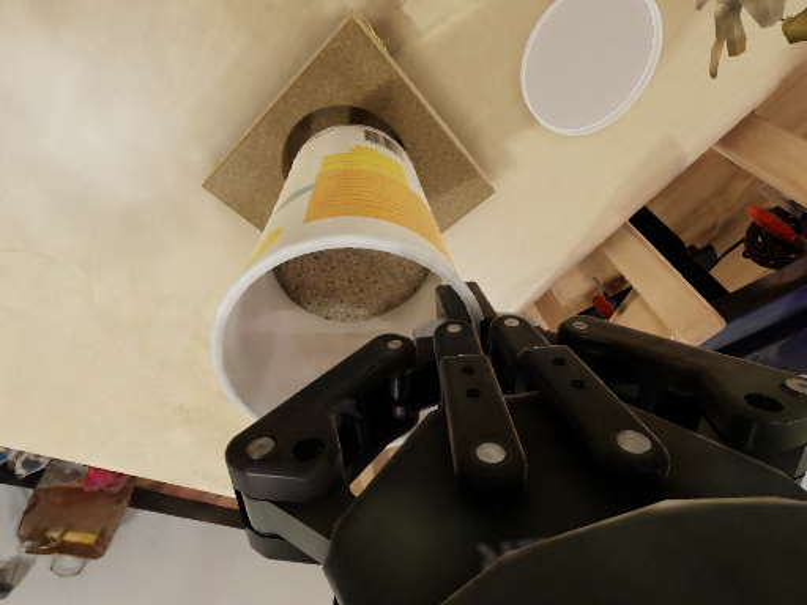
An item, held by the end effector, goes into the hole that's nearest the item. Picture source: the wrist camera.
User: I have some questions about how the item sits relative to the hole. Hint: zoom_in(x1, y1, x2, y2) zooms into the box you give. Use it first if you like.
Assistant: zoom_in(130, 60, 610, 540)
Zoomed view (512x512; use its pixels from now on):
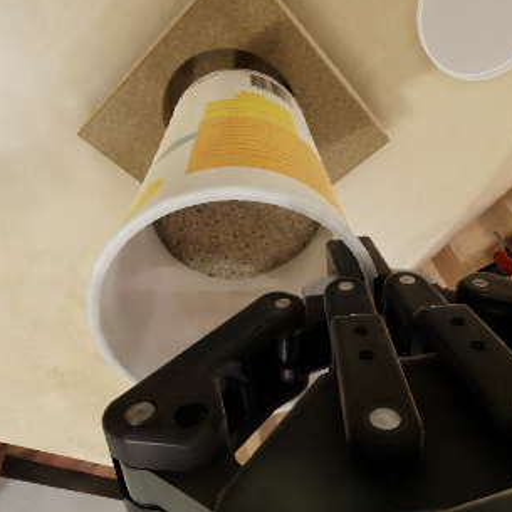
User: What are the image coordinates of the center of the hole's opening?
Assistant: (231, 119)
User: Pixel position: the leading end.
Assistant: (240, 140)
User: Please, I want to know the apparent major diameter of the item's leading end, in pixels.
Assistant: 139
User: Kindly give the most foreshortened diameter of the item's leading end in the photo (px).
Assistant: 131
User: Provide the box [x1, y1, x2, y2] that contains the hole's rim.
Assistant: [162, 48, 298, 178]
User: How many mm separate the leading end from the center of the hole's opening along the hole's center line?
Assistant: Hard to tell at this size: probably 0 to 32 mm. A closer look would help.
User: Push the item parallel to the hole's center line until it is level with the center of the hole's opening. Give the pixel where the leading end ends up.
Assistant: (240, 121)
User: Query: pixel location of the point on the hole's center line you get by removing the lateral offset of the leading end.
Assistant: (230, 138)
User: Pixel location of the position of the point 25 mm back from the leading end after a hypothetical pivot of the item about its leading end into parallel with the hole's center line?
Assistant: (240, 159)
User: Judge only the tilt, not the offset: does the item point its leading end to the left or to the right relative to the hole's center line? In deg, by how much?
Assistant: 0°
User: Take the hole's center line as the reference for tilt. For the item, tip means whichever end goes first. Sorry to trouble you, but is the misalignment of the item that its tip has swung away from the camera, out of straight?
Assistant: Yes
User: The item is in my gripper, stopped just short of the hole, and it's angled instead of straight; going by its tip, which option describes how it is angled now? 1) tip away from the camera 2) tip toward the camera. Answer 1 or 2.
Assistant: 1
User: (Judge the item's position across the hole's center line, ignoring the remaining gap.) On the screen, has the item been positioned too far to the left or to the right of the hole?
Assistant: It has been positioned too far to the right.
